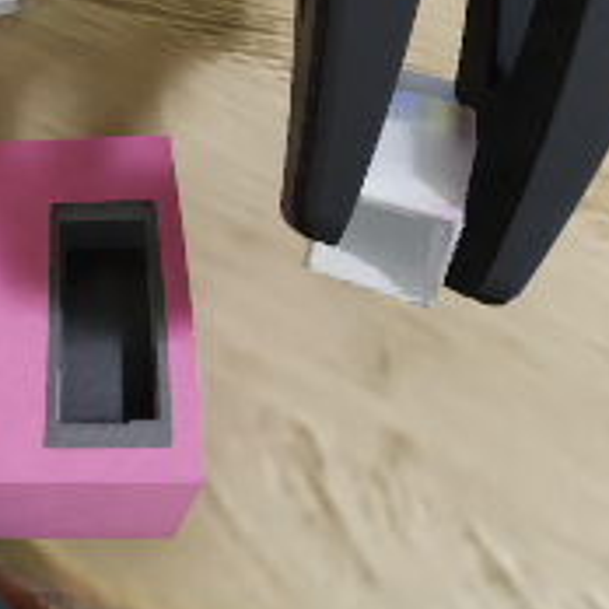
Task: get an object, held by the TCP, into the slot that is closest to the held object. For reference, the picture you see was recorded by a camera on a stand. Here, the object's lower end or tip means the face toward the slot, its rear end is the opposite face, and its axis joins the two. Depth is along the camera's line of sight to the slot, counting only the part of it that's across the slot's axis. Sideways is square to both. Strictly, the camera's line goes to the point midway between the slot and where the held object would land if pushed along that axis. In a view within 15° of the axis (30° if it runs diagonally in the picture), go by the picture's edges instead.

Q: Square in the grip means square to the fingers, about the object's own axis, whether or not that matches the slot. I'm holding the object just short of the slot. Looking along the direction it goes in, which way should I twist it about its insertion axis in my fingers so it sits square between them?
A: Counterclockwise
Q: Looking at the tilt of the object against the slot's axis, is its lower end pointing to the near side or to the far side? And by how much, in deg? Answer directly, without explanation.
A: Near side, 17°
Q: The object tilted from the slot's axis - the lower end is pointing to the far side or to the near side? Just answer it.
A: Near side
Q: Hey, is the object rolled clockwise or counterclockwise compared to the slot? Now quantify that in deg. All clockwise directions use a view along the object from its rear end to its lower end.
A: Clockwise, 30°
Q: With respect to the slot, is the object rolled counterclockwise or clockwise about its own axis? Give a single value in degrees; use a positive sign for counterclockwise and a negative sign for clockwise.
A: -30
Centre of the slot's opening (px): (107, 312)
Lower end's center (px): (390, 200)
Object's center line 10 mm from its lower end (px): (414, 89)
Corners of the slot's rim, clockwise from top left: (60, 221), (147, 218), (160, 420), (55, 422)
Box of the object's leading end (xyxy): [300, 123, 450, 313]
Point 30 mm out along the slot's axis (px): (107, 128)
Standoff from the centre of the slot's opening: 27 mm
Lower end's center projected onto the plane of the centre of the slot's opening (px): (313, 351)
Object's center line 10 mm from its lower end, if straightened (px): (426, 112)
